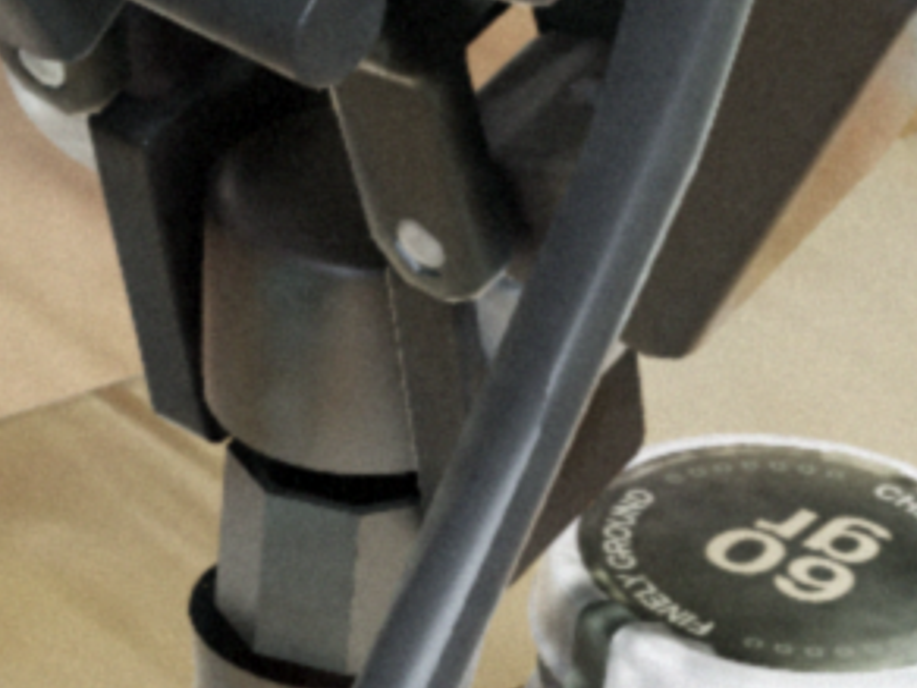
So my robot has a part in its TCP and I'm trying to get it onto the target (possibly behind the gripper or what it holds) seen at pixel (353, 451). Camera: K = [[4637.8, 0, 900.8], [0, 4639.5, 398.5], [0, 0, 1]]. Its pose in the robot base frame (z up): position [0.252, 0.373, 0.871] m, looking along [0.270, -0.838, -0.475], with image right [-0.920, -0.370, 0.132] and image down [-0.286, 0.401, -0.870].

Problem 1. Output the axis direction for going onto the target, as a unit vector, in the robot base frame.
[0.00, 0.00, -1.00]

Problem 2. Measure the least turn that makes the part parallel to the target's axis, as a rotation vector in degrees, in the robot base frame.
[4, 1, 0]
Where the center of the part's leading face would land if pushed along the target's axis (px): (352, 454)
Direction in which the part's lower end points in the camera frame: [-0.11, 0.84, 0.54]

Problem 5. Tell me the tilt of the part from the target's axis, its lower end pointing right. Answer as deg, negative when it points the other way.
1.3

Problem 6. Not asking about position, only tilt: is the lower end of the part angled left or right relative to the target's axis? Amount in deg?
Right, 1.3°
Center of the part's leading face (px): (358, 388)

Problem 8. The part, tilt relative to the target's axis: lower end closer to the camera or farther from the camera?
Farther

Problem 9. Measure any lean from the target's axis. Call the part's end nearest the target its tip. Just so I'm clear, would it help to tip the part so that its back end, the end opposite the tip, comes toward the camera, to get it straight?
No
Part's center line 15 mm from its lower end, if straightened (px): (371, 231)
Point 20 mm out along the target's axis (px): (371, 244)
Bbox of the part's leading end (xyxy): [204, 307, 511, 474]

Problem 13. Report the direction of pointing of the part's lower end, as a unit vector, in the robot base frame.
[0.01, -0.07, -1.00]
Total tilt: 4.3°
